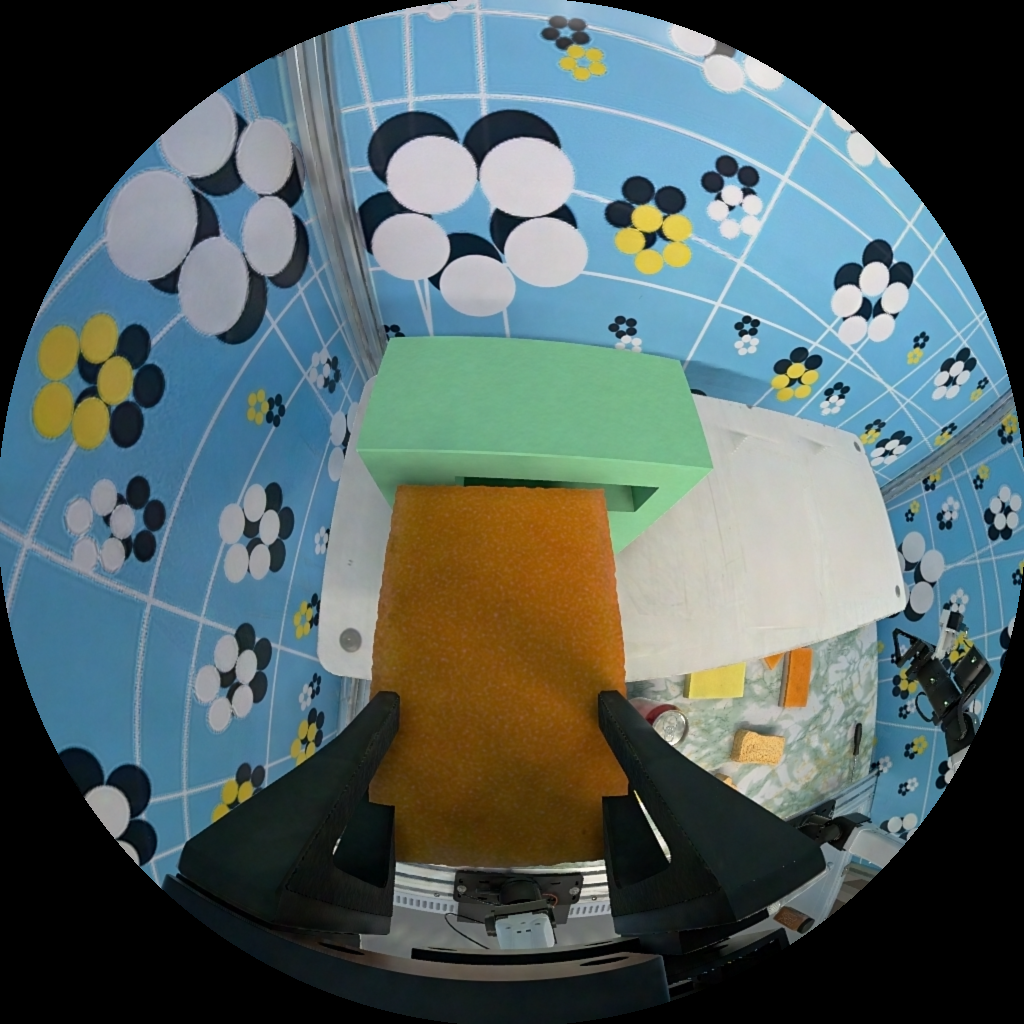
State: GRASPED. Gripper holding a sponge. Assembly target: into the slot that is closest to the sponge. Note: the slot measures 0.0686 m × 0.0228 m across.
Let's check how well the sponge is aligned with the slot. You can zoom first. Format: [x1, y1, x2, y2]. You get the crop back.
[240, 400, 750, 910]
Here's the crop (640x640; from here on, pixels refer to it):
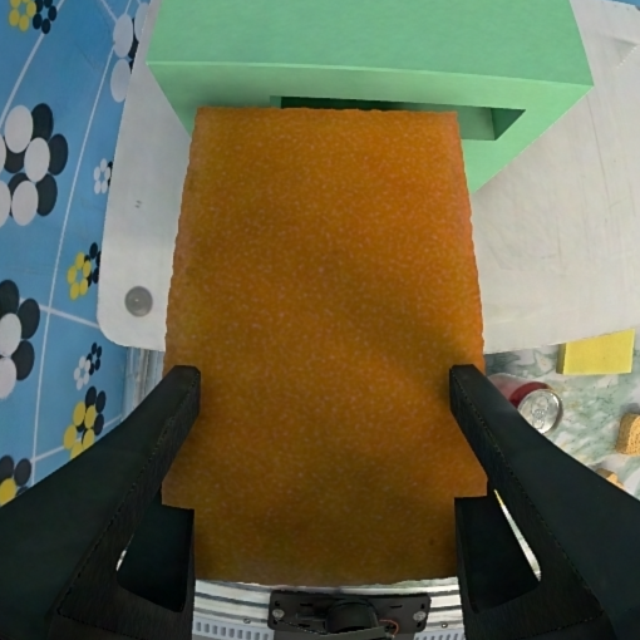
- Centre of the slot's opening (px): (396, 120)
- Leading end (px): (326, 127)
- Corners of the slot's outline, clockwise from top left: (269, 95), (527, 109), (496, 141), (275, 132)
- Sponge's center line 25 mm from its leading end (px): (324, 215)
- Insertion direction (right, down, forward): [0.02, -0.92, 0.38]
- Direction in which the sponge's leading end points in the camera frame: [0.00, -0.89, 0.46]
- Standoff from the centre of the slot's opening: 2.6 mm
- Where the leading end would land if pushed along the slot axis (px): (326, 118)
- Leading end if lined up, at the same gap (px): (397, 129)
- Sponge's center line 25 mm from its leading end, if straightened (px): (323, 218)

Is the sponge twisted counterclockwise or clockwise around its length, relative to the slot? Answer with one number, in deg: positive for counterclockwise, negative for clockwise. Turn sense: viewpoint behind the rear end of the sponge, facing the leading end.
1.4

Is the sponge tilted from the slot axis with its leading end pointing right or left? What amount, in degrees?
1.2° left

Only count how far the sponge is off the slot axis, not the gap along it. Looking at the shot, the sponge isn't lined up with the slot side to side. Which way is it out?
Left

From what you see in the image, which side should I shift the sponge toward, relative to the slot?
The right

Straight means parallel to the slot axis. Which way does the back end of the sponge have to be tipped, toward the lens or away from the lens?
Away from the lens

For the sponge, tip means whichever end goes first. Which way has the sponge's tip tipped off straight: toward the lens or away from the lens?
Away from the lens, by 4.8°.
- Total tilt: 5.0°
